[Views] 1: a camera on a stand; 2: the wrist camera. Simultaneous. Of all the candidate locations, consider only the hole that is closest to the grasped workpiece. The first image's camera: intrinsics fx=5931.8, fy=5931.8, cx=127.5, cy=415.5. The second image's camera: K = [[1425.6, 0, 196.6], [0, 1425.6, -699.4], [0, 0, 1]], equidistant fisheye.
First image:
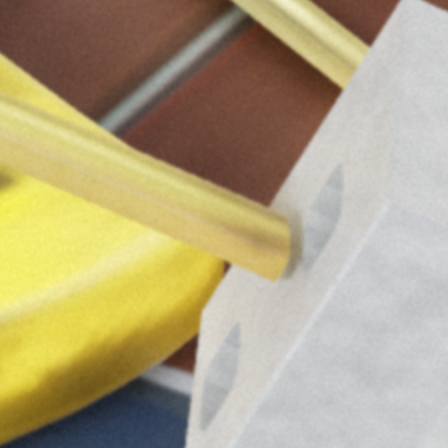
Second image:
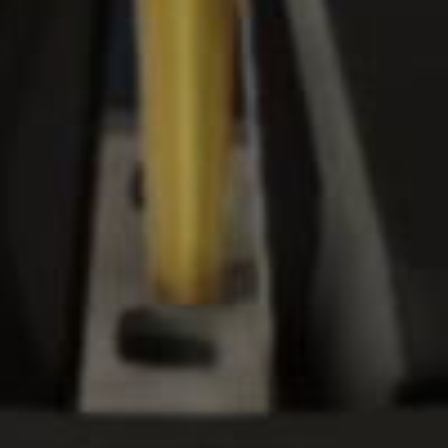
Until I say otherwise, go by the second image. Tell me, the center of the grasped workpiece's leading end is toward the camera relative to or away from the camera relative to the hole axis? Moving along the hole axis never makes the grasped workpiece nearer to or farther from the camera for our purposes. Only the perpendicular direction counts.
Away

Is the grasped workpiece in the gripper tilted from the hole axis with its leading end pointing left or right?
Right

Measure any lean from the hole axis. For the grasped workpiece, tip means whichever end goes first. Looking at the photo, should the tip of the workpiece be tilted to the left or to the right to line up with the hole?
To the left.

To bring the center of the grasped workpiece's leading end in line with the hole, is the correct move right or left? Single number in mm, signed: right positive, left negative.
-0.2

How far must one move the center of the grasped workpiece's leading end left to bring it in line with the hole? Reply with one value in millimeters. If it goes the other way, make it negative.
0.2

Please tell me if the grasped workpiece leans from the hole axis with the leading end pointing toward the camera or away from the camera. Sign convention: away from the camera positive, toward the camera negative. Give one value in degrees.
3
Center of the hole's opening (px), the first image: (322, 218)
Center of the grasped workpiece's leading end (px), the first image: (279, 248)
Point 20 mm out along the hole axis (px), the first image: (171, 148)
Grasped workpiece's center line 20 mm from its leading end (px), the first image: (130, 184)
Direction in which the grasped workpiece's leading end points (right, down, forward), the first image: [0.88, 0.37, 0.31]
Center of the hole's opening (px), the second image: (171, 337)
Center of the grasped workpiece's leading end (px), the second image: (185, 289)
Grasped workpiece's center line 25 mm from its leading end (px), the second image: (184, 215)
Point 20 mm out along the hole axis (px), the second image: (185, 279)
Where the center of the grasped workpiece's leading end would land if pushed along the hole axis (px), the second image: (183, 295)
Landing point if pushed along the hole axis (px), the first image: (295, 255)
